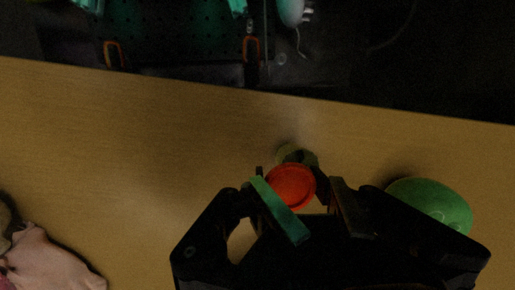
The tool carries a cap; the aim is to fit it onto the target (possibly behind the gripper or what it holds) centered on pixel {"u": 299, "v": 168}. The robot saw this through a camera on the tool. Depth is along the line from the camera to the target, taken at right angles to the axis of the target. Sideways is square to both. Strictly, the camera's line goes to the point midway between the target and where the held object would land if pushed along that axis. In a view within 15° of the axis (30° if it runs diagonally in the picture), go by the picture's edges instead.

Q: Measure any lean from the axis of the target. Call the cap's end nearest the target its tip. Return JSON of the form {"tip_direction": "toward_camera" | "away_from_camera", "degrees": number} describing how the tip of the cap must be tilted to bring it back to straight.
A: {"tip_direction": "away_from_camera", "degrees": 4}

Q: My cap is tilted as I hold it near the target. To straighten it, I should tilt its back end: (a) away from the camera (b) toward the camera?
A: b

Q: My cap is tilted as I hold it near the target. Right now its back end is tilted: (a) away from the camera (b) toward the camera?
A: a

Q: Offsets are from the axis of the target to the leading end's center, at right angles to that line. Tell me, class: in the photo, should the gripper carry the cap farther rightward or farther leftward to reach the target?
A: It should carry it farther rightward.

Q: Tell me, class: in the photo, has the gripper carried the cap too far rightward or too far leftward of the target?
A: It has carried it too far leftward.

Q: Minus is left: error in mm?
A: -19.2 mm
